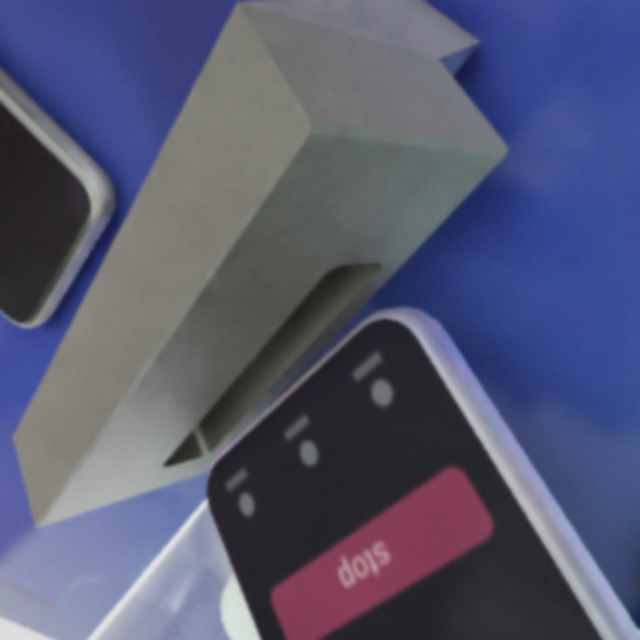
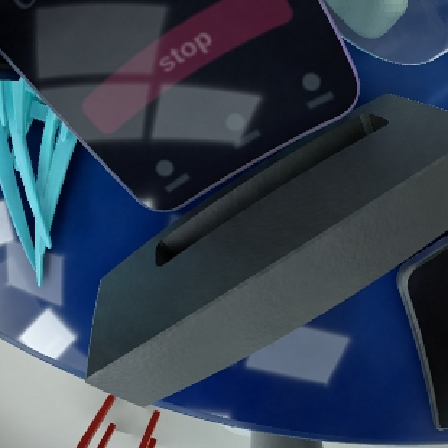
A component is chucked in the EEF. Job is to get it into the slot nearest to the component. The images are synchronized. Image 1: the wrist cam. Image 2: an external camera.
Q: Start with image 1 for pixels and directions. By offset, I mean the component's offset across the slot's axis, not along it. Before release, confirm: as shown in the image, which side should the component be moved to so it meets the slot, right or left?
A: Left
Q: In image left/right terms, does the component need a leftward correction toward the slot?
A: Yes
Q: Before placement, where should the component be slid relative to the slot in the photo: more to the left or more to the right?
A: It should be slid more to the left.
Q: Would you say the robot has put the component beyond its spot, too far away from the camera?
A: Yes
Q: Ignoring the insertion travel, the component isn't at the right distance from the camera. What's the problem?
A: It's too far from the camera.
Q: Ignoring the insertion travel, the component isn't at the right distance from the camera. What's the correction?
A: Bring it closer to the camera.
